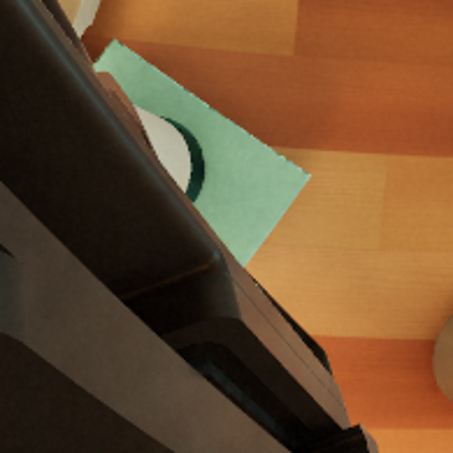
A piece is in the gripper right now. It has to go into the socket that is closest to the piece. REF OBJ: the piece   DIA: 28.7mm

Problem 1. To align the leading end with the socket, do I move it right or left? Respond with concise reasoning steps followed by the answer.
Leading end at (136, 168), socket at (149, 169)
Gap along the axis ≈ 8.0 mm
Pushed straight in, it lands at (138, 168)
Its miss has a component of 10.7 px left
Scale that way ≈ 3.8 px/mm
Offset = 10.7 / 3.8 = 2.8 mm
Final answer: right
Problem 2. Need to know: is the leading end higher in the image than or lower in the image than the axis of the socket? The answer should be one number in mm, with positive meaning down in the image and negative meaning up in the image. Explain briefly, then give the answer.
Leading end at (136, 168), socket at (149, 169)
Gap along the axis ≈ 8.0 mm
Pushed straight in, it lands at (138, 168)
Its miss has a component of 1.5 px up in the image
Scale that way ≈ 3.7 px/mm
Offset = 1.5 / 3.7 = 0.4 mm
Final answer: -0.4
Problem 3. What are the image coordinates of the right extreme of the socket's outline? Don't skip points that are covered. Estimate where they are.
(205, 168)
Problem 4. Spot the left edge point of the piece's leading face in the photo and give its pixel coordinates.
(84, 169)
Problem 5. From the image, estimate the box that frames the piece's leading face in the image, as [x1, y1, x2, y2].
[84, 113, 191, 223]
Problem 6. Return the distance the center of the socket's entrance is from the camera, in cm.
23.0 cm
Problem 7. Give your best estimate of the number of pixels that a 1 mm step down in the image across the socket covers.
3.7
